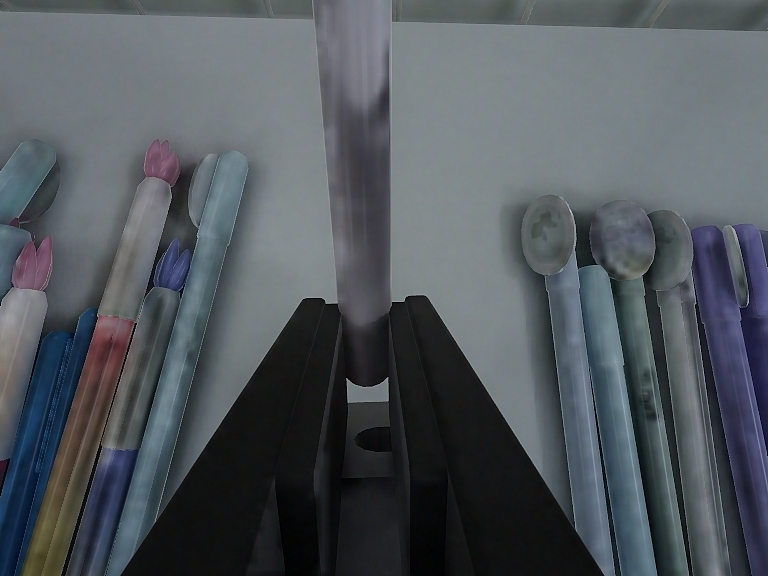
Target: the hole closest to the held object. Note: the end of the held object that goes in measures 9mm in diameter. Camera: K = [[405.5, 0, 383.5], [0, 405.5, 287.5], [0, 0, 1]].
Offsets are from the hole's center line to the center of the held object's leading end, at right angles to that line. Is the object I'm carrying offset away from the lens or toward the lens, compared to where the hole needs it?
It's offset away from the lens.
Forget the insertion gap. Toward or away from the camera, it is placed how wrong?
Too far away from the camera
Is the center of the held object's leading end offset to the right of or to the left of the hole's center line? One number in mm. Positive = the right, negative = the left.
-2.5
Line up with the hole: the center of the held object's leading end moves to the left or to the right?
right
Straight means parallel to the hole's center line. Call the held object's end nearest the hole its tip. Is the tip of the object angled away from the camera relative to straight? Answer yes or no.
yes
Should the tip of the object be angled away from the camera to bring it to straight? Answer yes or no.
no
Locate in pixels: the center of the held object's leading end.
(367, 373)
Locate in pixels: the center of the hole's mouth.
(383, 438)
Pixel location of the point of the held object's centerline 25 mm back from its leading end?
(362, 248)
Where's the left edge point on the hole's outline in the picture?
(354, 439)
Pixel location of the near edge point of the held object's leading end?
(367, 390)
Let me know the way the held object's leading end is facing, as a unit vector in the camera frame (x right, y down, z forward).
[0.01, 0.88, 0.48]
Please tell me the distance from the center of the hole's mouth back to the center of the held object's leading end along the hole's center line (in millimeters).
10.3 mm
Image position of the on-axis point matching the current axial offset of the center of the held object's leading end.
(381, 380)
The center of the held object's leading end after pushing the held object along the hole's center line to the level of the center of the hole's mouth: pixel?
(369, 427)
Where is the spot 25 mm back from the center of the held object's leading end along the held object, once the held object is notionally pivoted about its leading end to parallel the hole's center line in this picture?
(363, 237)
